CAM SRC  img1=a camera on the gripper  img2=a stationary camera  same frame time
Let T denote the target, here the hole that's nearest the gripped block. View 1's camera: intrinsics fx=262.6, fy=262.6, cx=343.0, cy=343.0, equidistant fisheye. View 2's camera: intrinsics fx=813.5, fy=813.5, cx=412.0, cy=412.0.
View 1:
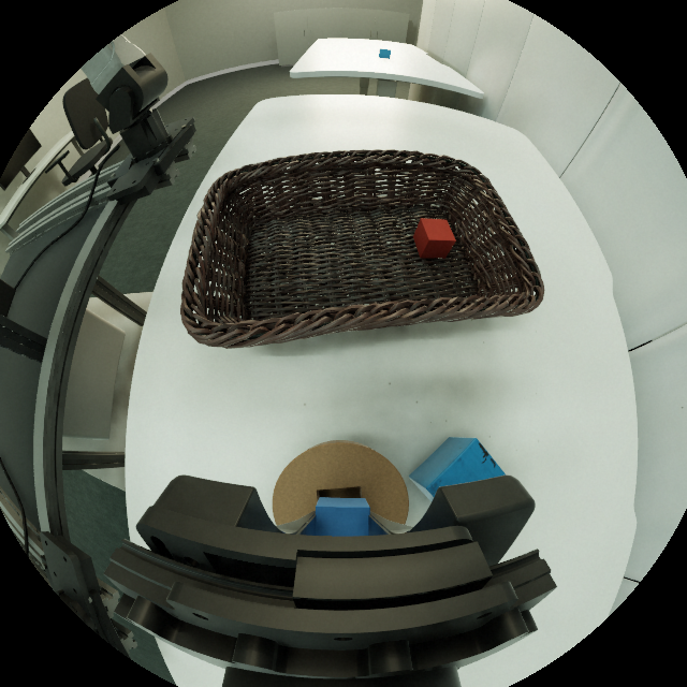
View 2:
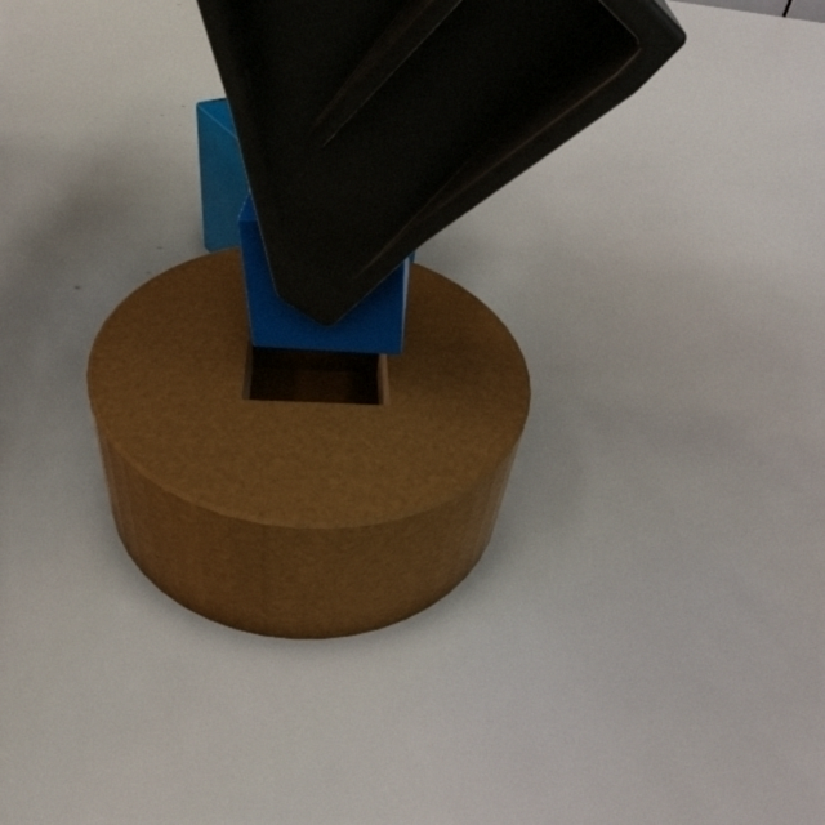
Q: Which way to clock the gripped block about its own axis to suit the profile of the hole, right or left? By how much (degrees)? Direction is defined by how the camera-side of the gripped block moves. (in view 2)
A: Right, 7 degrees
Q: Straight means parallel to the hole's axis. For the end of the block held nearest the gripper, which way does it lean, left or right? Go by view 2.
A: left
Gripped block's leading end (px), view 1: (341, 518)
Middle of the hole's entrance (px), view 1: (340, 508)
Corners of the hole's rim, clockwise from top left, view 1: (316, 490), (360, 486), (364, 525), (320, 529)
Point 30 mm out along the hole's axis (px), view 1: (341, 523)
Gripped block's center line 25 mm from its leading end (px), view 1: (342, 529)
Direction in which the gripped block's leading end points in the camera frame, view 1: [-0.02, 0.39, 0.92]
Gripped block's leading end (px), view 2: (335, 308)
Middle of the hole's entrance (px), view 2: (317, 355)
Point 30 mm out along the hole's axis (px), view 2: (323, 236)
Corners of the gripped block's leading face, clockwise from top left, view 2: (277, 266), (408, 273), (401, 356), (252, 347)
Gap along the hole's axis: 12.7 mm
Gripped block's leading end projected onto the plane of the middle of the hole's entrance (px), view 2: (332, 355)
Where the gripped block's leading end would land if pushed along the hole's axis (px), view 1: (341, 512)
